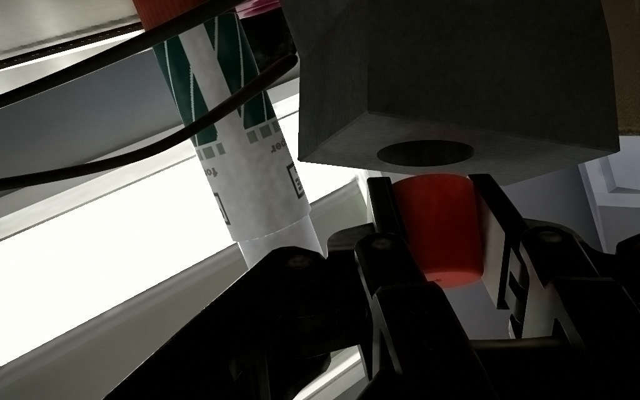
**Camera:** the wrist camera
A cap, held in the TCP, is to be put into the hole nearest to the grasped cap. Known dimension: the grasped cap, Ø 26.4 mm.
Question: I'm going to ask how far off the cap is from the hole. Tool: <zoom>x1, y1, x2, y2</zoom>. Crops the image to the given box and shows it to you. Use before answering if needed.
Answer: <zoom>320, 100, 550, 330</zoom>
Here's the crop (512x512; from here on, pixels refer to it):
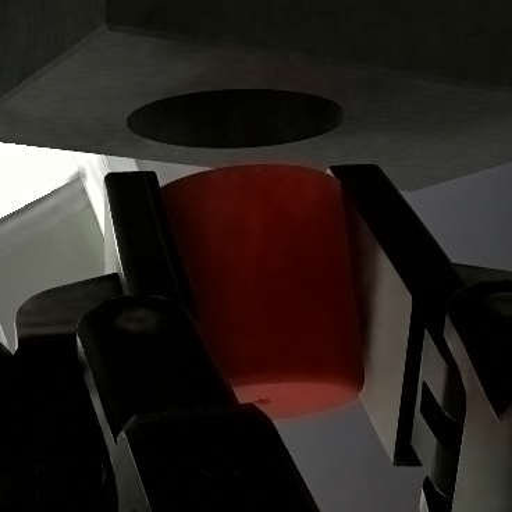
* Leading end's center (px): [240, 202]
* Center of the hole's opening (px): [234, 121]
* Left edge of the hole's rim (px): [126, 124]
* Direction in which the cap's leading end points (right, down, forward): [-0.04, -0.94, 0.35]
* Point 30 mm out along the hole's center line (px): [239, 348]
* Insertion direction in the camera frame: [0.02, -0.98, 0.20]
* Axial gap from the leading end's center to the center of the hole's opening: 11.0 mm
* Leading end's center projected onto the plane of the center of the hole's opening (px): [238, 120]
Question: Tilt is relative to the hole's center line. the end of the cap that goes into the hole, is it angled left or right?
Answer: left
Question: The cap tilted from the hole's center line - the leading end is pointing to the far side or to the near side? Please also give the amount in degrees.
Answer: Far side, 8°
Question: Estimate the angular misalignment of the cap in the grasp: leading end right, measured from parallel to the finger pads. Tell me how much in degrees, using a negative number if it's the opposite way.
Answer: 0
